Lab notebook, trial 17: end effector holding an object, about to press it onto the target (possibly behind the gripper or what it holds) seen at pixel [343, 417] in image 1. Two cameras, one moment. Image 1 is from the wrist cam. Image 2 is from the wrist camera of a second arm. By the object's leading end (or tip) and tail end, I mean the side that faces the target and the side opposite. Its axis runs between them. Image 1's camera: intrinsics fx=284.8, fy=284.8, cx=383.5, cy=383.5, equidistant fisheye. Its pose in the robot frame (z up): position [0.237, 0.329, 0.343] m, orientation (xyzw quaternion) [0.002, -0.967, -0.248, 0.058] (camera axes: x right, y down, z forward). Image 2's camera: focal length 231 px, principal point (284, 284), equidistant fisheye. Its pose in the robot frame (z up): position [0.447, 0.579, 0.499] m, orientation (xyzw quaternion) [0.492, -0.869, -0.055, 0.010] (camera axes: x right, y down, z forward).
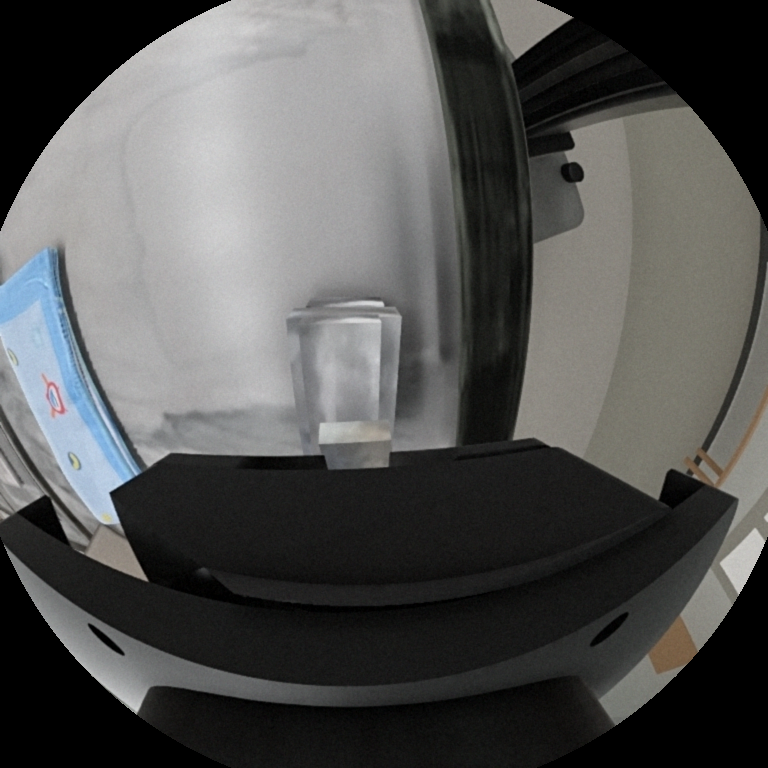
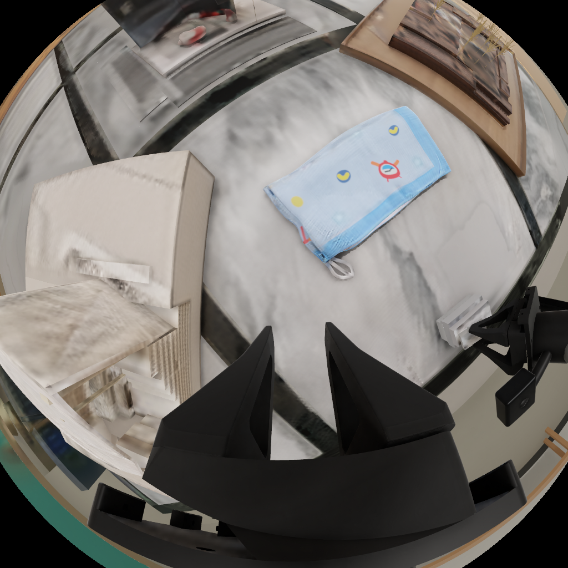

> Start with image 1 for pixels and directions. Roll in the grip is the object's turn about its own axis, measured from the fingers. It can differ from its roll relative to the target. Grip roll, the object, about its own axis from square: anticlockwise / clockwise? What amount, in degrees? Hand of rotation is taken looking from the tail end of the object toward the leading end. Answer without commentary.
anticlockwise, 1 degree
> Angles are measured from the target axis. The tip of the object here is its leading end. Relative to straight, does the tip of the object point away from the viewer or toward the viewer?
toward
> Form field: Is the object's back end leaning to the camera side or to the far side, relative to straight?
The back end leans 15° to the far side.
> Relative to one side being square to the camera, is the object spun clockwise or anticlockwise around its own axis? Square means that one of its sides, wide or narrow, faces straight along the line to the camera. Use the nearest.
anticlockwise
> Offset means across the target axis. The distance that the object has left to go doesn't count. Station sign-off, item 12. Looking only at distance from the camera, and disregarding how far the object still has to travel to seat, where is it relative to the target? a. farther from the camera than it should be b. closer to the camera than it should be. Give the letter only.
a
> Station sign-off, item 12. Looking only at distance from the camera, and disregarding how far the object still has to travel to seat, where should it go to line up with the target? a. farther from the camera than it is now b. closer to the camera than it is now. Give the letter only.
b
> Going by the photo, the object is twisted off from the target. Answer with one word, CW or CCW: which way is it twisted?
CCW
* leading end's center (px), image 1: (357, 453)
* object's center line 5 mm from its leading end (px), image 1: (358, 463)
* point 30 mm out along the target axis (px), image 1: (342, 471)
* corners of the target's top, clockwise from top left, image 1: (297, 323), (382, 322), (376, 481), (317, 483)
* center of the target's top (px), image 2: (474, 323)
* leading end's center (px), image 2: (472, 333)
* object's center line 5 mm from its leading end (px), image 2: (473, 334)
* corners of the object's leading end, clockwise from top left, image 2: (458, 334), (481, 318), (485, 331), (462, 347)
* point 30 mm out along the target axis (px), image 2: (487, 328)
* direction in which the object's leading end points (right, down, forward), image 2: [0.26, -0.22, 0.94]
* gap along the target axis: 7 mm
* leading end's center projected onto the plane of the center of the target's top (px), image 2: (469, 331)
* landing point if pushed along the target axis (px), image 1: (357, 442)
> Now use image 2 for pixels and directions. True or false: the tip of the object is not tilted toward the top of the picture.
False
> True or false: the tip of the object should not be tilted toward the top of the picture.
True
